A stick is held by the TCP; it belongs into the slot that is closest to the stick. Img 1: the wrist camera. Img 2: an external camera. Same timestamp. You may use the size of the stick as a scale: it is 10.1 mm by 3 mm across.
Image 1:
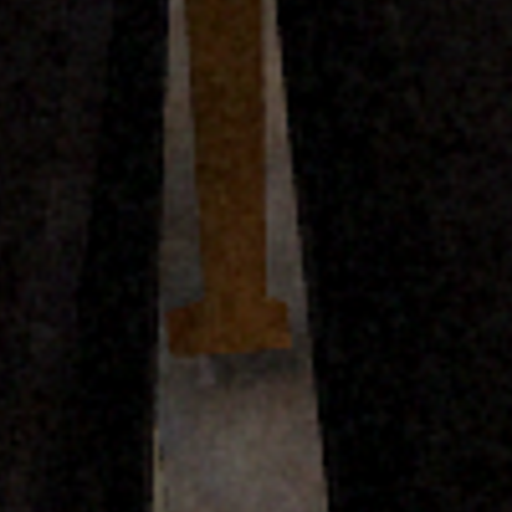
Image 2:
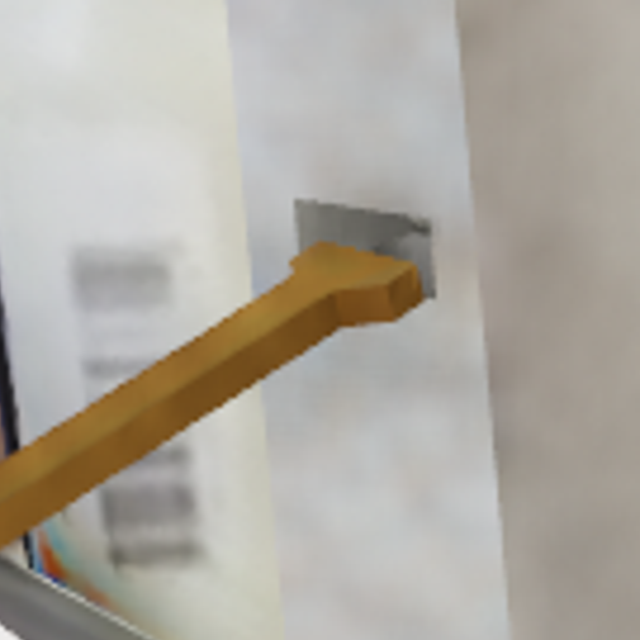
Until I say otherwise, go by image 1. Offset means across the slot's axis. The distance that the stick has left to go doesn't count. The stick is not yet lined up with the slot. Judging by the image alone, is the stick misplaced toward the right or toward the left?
Toward the left

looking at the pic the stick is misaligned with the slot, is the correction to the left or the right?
to the right

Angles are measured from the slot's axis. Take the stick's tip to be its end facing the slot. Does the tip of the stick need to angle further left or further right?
Further right

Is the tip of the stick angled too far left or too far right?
Too far left

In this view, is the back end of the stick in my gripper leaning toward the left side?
No

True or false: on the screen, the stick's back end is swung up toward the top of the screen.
True
